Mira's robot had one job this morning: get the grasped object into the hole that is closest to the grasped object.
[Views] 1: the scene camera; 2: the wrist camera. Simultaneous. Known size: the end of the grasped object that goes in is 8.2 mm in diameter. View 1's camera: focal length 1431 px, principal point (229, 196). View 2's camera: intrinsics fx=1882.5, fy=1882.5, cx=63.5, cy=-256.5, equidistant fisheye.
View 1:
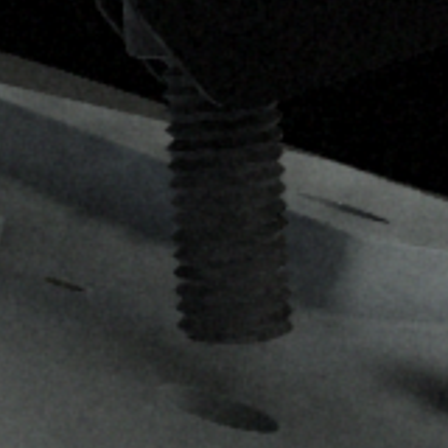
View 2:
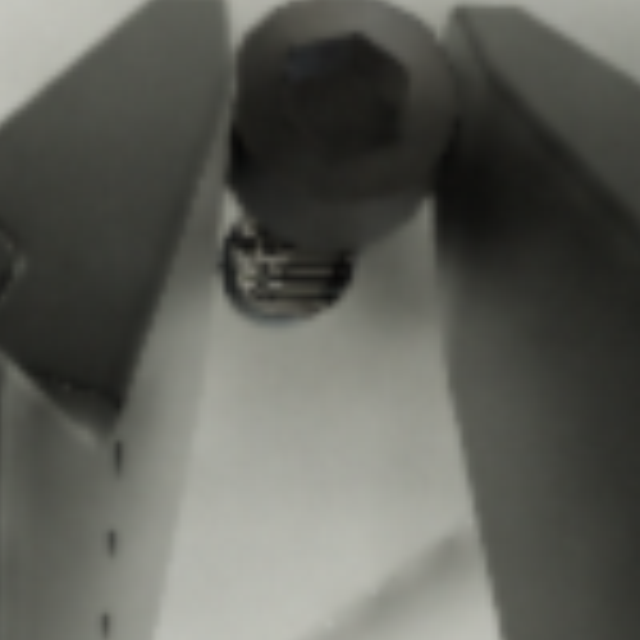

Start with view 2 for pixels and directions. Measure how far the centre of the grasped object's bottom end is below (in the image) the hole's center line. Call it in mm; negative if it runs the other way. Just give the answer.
0

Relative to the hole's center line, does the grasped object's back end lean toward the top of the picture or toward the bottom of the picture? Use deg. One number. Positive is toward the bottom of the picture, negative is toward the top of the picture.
-21

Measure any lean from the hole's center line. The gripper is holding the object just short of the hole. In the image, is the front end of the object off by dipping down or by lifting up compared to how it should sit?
down

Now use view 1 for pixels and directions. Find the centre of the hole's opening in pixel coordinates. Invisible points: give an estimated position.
(218, 406)

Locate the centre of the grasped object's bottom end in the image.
(235, 329)

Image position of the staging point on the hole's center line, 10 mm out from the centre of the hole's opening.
(260, 275)

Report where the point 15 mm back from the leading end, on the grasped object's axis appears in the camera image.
(223, 122)

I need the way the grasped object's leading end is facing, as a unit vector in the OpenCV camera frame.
[0.05, 0.98, 0.17]

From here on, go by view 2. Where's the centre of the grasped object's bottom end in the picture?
(292, 260)

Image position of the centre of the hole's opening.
(284, 264)

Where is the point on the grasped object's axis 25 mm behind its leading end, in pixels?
(338, 114)

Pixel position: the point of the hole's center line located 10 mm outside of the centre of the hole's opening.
(294, 269)

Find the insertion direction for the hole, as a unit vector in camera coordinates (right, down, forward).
[0.04, 0.24, 0.97]

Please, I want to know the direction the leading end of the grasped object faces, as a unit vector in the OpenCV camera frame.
[0.01, 0.57, 0.82]

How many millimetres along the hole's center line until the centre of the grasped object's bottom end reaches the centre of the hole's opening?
6 mm

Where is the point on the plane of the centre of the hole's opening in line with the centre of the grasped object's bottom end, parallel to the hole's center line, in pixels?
(286, 257)

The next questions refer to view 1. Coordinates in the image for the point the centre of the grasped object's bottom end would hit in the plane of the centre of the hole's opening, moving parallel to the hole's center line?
(211, 404)

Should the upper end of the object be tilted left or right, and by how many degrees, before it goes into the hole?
Right, 20 degrees

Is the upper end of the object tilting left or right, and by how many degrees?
Left, 20 degrees
